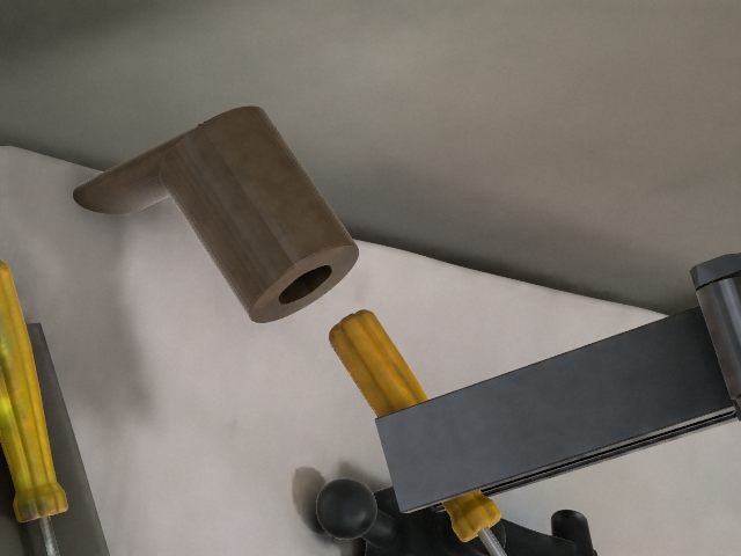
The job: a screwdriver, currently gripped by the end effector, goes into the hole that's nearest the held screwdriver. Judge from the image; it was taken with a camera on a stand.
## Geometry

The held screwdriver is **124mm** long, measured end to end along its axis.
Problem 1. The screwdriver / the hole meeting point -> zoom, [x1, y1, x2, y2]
[230, 240, 460, 470]
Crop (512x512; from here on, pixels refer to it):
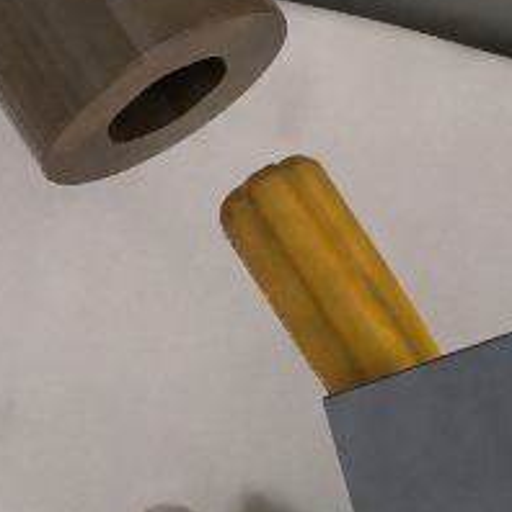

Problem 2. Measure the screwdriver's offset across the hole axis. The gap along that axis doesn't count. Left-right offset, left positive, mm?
-3.4 mm

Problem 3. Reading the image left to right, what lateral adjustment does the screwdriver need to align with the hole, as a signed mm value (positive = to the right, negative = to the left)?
-3.4 mm
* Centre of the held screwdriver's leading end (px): [260, 180]
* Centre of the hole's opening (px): [167, 100]
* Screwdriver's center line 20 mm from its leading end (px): [361, 335]
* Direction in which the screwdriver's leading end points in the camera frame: [-0.53, -0.80, 0.29]
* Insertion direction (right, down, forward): [-0.54, -0.79, 0.29]
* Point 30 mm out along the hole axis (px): [320, 328]
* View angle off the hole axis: 72.2 degrees
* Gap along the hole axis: 13.4 mm
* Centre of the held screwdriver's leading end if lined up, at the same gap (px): [234, 200]
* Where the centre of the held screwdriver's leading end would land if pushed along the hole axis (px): [192, 80]
